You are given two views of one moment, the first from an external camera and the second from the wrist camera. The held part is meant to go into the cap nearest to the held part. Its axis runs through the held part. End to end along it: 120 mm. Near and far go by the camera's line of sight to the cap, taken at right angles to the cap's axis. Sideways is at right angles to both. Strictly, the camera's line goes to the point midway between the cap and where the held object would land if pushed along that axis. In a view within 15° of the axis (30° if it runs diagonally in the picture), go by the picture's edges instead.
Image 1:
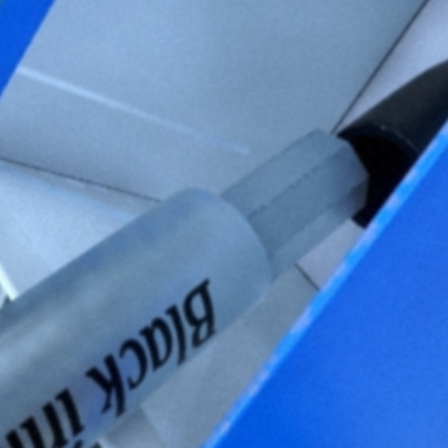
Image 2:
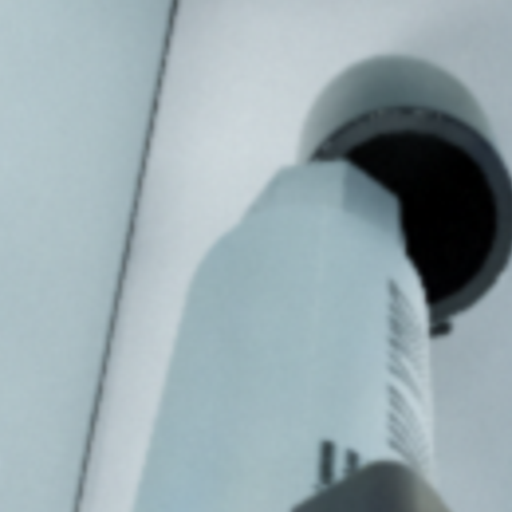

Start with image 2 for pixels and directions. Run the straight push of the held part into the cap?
No. Swing the held part's tail end 2° toward the top of the picture, pivoting on its leading end. Shift the held part 0.008 m right and 0.001 m toward the top of the picture. Then guide it straight in.
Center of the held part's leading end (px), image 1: (330, 173)
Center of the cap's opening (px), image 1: (378, 183)
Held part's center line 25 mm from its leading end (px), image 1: (237, 244)
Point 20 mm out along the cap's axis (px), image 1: (314, 238)
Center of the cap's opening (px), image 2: (406, 220)
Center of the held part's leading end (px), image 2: (323, 239)
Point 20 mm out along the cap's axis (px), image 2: (413, 274)
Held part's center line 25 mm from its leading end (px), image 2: (315, 322)
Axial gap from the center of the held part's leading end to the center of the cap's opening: 0.003 m
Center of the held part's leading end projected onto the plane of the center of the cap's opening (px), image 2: (323, 232)
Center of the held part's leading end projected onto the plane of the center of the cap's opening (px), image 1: (339, 166)
